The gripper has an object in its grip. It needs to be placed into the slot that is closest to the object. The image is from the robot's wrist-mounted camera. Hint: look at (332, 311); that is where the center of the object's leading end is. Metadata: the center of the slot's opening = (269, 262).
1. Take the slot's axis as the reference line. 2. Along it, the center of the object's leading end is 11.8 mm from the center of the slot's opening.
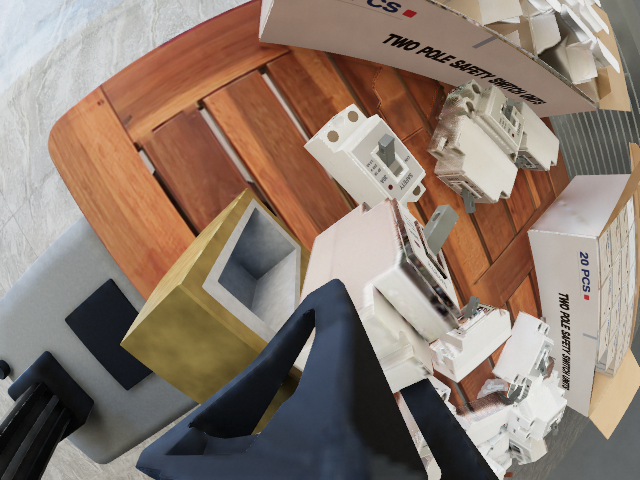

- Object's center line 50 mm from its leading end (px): (431, 247)
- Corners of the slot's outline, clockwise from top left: (255, 207), (299, 251), (292, 345), (217, 281)
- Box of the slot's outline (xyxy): [217, 207, 299, 345]
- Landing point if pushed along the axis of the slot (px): (311, 325)

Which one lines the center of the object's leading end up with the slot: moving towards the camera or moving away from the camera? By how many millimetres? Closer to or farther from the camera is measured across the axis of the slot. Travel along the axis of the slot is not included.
Away, 4.3 mm

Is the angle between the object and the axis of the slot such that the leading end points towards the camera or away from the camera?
Away

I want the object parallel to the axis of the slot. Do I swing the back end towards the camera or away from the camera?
Away

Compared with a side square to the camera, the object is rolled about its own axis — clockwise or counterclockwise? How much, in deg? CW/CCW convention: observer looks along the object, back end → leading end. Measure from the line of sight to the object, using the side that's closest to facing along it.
Counterclockwise, 33°

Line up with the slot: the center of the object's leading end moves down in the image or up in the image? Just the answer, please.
Up

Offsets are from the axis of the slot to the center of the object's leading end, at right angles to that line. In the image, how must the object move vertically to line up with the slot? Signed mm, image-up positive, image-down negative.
+33.8 mm

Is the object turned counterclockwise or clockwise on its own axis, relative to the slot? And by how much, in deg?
Clockwise, 1°

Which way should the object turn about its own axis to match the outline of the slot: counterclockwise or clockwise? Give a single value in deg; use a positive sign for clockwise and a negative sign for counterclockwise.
-1
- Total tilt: 9°
